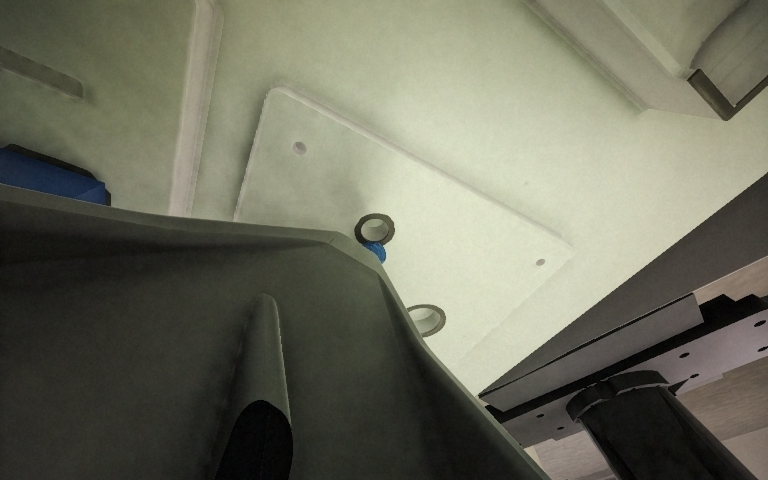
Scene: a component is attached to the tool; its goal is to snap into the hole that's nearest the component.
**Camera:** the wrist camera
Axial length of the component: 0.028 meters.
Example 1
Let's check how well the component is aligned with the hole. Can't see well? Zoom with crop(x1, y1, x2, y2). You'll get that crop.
crop(320, 200, 420, 300)
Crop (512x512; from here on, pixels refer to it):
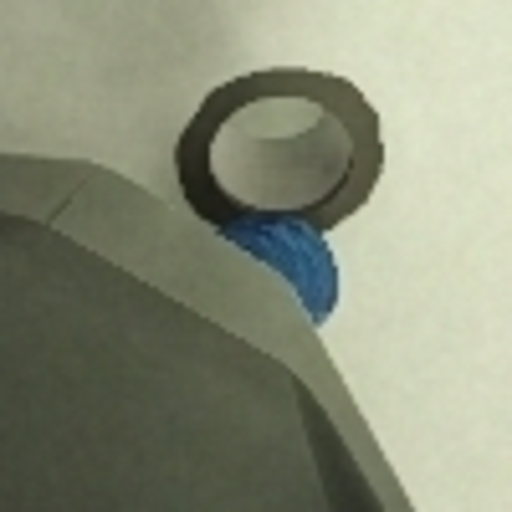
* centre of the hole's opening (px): (281,159)
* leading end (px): (274,278)
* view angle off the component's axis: 23 degrees
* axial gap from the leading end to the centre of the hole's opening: 4.5 mm
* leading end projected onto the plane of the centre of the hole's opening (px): (270,235)
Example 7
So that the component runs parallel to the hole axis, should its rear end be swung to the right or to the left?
right
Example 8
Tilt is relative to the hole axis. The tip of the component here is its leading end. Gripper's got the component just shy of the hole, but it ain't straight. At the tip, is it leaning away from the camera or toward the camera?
Away
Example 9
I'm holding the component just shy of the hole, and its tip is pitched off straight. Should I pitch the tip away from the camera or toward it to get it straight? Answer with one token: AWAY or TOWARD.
TOWARD
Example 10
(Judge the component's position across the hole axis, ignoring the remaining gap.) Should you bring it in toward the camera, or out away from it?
In toward the camera
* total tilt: 32 degrees
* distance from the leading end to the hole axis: 5.7 mm
